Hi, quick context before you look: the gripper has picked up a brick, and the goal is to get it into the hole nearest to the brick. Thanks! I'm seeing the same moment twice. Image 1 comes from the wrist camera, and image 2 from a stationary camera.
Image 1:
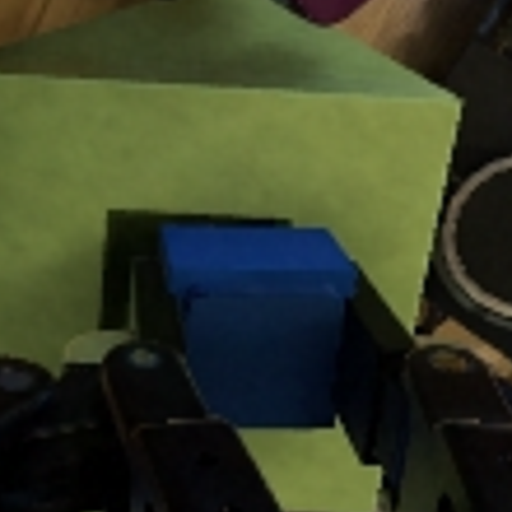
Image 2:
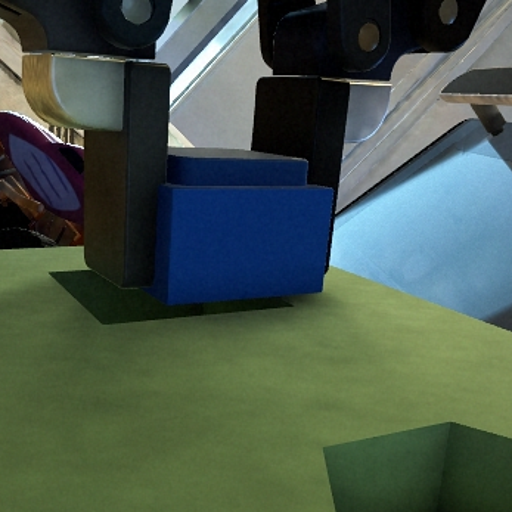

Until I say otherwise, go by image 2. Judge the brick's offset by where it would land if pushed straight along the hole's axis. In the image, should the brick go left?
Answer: Yes
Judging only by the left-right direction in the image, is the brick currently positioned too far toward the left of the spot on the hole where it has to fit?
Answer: No
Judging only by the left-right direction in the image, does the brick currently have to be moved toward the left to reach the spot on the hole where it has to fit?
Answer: Yes
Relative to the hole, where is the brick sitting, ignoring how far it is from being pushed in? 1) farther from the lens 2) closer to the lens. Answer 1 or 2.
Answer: 1
